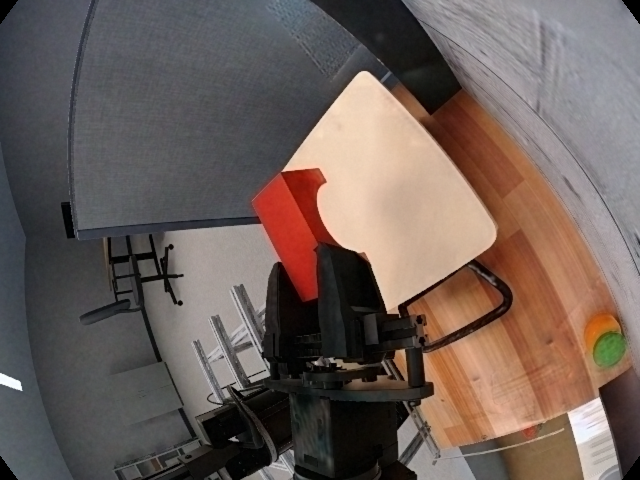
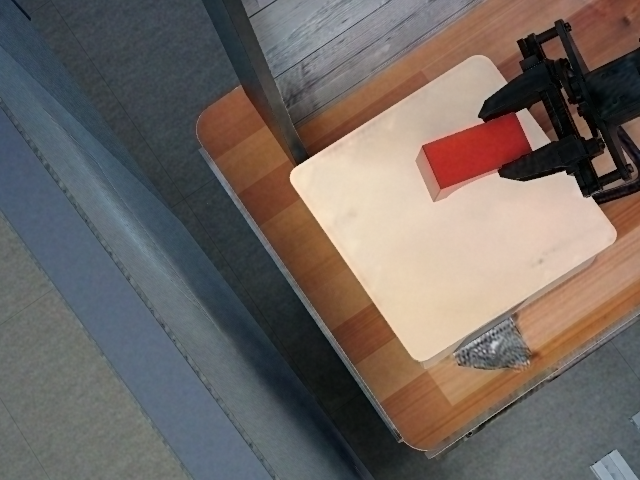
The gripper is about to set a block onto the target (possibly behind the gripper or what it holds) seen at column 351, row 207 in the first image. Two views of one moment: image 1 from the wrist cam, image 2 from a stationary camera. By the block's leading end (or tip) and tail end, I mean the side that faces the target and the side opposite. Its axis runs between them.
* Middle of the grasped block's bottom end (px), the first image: (328,226)
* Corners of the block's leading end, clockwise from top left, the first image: (289,192), (319,167), (373,266), (335,281)
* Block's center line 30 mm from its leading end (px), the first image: (291,241)
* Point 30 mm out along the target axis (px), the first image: (323,207)
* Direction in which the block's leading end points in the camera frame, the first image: [0.60, -0.27, 0.75]
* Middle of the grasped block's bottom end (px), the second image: (469,164)
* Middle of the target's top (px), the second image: (450,205)
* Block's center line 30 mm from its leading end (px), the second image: (479,149)
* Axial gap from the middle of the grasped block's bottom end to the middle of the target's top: 44.5 mm
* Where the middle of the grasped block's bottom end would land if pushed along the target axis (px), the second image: (468,181)
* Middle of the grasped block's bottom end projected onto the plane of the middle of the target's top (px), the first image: (369,223)

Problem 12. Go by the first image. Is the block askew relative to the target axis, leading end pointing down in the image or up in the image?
Up

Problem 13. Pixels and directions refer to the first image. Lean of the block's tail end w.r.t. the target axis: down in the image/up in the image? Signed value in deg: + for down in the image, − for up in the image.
10

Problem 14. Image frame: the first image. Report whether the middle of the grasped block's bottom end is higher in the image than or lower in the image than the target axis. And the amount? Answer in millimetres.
Lower, 11.4 mm

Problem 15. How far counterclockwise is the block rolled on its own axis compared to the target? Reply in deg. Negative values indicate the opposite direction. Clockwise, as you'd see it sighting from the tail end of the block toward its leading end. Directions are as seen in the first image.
-10

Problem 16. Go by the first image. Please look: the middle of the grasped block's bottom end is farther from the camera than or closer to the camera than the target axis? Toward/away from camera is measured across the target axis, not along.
Closer

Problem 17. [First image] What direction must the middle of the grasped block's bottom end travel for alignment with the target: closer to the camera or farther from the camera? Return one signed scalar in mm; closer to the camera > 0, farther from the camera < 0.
-15.3

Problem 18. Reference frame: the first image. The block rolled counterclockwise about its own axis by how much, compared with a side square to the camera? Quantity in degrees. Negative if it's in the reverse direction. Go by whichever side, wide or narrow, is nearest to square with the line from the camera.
7

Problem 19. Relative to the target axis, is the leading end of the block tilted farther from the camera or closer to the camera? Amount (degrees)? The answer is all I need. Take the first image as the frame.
Farther, 4°

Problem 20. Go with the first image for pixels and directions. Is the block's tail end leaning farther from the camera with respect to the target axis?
No
